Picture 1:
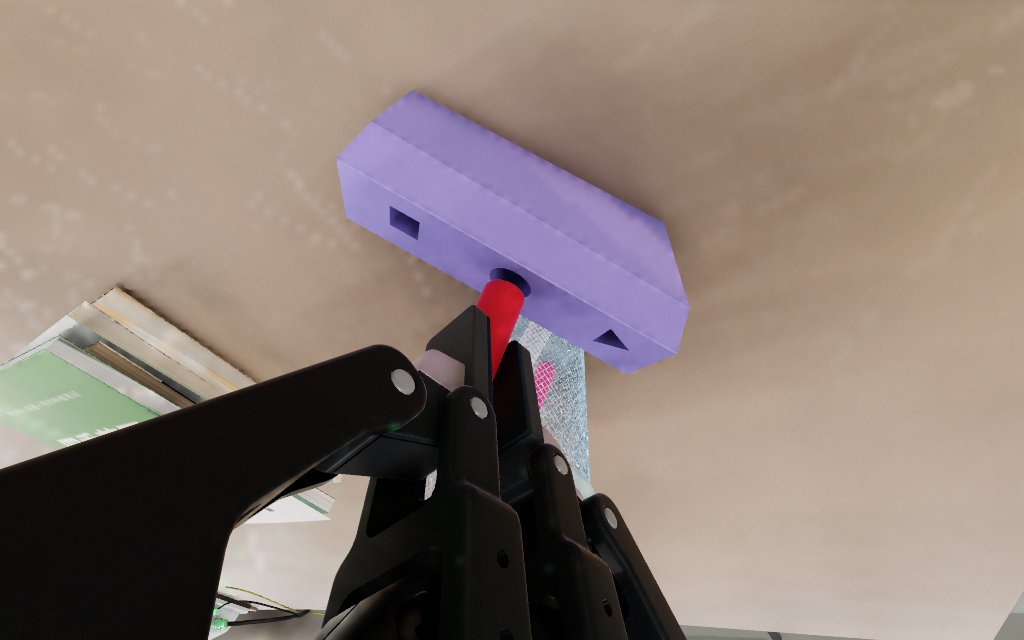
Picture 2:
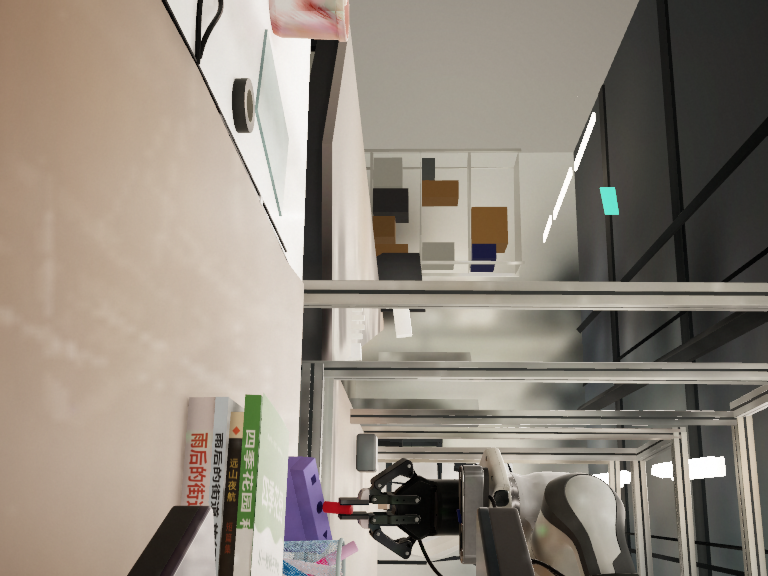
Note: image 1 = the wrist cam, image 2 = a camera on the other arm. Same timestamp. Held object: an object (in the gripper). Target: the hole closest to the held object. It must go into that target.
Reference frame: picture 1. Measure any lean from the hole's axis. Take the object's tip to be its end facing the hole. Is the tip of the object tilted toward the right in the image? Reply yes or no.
no

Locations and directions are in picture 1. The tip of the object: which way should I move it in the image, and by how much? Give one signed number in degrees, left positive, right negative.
-3.3°

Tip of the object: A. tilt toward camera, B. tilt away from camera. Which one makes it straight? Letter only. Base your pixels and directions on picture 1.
A

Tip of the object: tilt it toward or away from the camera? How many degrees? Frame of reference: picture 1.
Toward, 6.6°

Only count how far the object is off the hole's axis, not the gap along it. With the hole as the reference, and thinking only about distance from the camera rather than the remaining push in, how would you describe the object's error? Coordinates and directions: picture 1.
Closer to the camera than the target

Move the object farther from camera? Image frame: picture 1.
Yes

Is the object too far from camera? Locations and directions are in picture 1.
No
